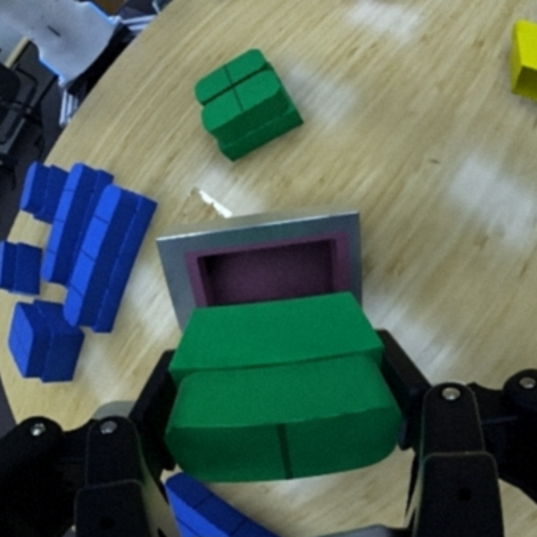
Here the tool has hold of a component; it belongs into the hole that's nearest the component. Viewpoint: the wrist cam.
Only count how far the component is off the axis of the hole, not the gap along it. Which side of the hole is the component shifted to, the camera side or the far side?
The far side, 13.5 mm.

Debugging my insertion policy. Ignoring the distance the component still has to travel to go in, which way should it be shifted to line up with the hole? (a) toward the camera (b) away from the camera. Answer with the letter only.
a
